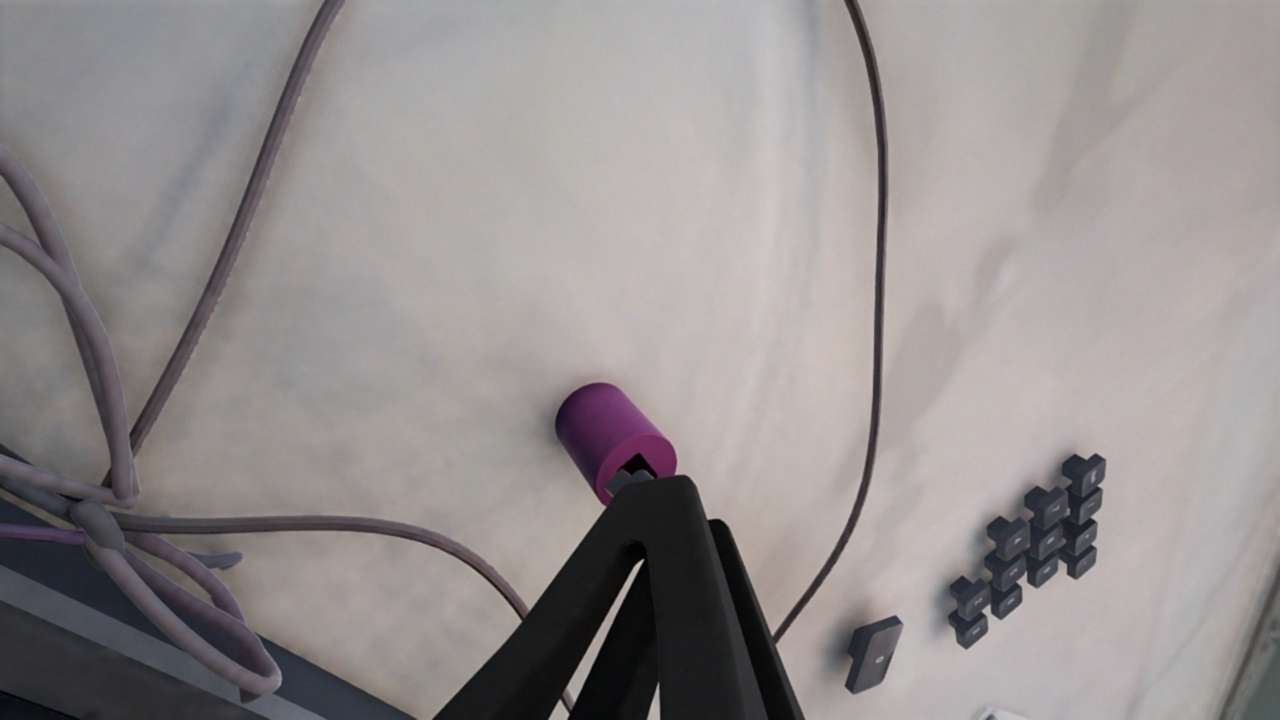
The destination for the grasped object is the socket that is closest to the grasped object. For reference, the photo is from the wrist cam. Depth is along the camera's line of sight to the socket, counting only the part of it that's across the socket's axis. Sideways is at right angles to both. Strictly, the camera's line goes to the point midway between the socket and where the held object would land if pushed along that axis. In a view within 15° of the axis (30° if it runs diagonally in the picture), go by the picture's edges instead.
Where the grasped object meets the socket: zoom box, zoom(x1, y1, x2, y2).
zoom(530, 410, 680, 560)
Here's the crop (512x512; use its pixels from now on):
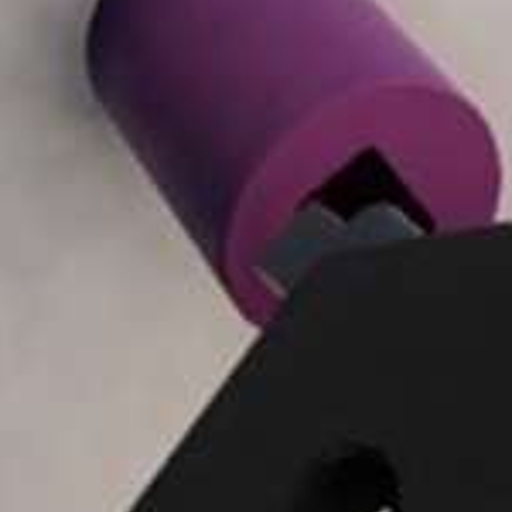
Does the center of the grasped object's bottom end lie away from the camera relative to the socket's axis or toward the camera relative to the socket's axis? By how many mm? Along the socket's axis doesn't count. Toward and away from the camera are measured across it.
toward, 4.1 mm
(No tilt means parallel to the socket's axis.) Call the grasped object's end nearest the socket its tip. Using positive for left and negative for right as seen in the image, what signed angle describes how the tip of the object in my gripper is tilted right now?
8.8°
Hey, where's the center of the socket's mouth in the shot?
[367, 219]
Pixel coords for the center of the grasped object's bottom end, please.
[317, 267]
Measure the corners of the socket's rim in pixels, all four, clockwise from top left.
[290, 210], [372, 141], [441, 228], [362, 294]
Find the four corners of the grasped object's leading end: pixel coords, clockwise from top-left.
[313, 196], [380, 272], [320, 337], [250, 263]
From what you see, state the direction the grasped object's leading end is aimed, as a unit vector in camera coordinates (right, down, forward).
[-0.55, -0.29, 0.78]
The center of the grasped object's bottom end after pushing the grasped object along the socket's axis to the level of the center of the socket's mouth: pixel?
[285, 224]
